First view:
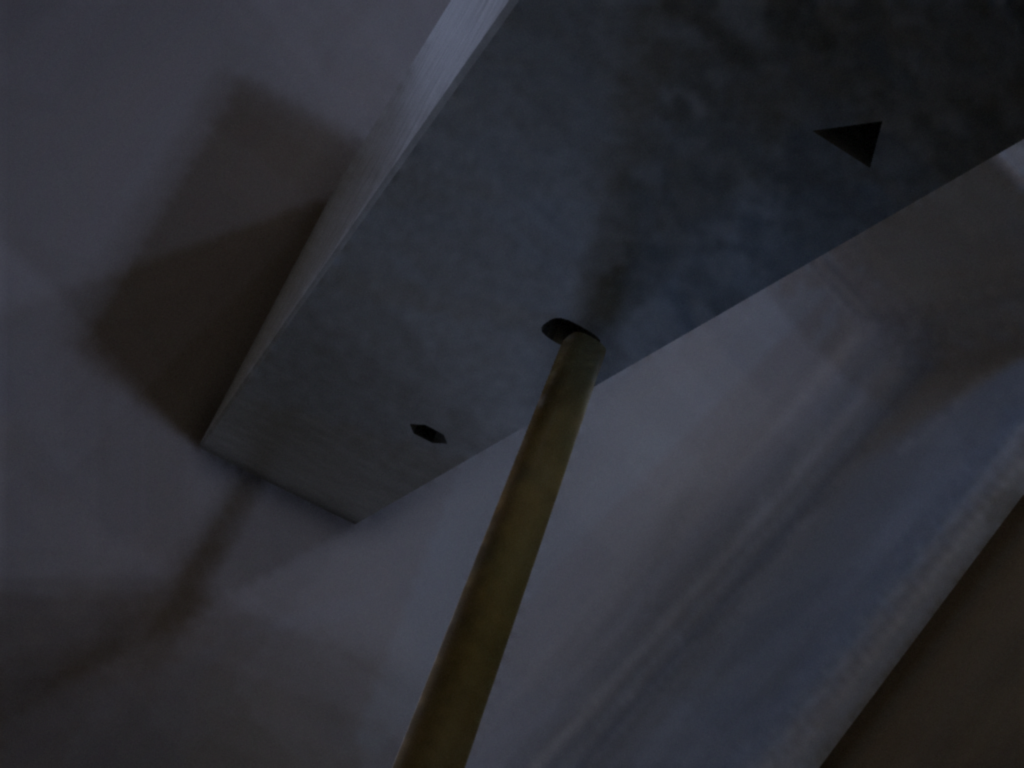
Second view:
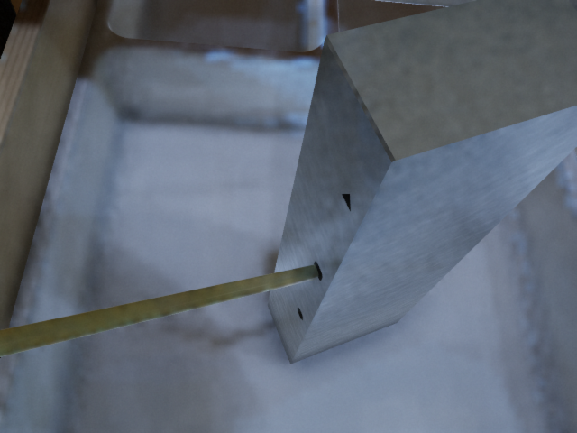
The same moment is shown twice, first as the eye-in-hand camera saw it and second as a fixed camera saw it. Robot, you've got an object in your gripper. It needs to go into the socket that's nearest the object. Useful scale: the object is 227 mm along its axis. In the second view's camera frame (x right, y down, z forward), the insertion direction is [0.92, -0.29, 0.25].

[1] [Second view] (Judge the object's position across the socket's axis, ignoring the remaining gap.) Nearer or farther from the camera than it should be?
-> nearer
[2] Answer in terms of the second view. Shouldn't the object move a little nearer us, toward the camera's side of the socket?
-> No
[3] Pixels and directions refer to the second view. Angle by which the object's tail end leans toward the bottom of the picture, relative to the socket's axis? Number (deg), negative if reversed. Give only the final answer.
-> -6
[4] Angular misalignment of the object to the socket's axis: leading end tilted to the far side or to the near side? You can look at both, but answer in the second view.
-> Far side
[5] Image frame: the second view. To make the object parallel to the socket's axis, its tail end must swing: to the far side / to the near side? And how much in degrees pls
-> Far side, 11 degrees
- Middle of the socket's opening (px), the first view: (570, 336)
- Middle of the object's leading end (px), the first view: (583, 347)
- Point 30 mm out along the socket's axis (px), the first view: (458, 613)
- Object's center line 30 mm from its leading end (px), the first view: (485, 614)
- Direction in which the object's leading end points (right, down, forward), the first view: [0.31, -0.76, 0.58]
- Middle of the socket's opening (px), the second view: (318, 270)
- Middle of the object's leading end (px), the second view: (314, 272)
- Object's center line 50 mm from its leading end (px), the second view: (142, 311)
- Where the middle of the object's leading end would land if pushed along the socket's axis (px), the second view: (320, 270)
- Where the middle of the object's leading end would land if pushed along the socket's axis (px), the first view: (589, 331)
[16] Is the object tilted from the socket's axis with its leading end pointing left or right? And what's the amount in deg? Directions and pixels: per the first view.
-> Left, 1 degree
